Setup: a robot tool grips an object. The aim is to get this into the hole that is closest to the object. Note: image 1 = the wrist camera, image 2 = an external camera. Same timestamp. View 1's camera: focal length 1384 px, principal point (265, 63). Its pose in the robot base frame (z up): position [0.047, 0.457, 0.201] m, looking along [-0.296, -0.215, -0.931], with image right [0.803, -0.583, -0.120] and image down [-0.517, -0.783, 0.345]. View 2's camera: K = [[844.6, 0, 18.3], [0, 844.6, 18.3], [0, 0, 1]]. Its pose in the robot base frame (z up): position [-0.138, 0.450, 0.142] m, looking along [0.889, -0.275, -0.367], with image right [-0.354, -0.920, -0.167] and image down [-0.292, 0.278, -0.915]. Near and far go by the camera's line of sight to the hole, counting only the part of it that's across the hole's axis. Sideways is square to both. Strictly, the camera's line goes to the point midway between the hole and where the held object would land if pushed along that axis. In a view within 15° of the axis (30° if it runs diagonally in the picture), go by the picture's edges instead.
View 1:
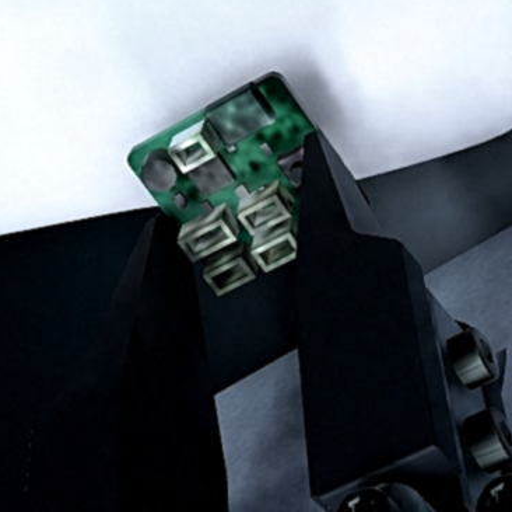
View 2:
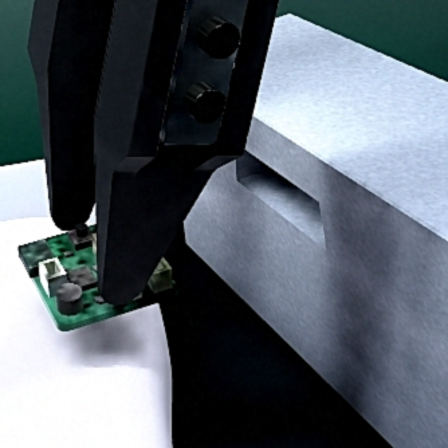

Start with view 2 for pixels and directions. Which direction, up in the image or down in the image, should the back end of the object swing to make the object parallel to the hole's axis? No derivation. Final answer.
Down
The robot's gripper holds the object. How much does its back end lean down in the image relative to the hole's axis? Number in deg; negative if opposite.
-5.0
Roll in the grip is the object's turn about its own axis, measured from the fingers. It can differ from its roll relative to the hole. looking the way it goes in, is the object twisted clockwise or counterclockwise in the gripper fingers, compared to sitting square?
clockwise
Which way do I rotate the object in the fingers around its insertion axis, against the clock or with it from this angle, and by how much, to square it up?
Against the clock, 1.6°
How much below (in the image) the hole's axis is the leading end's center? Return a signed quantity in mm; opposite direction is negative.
0.3
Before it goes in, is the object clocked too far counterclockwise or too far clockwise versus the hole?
clockwise
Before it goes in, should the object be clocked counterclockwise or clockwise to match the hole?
counterclockwise
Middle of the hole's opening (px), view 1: (418, 415)
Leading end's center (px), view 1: (294, 255)
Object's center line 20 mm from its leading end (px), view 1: (209, 138)
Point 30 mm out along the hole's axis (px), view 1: (290, 248)
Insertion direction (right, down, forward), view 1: [0.58, 0.78, 0.22]
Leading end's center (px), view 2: (149, 244)
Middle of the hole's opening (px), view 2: (276, 191)
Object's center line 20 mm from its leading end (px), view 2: (51, 273)
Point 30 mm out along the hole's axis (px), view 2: (144, 244)
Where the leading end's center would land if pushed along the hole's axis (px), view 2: (277, 193)
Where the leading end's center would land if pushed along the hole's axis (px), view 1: (416, 415)
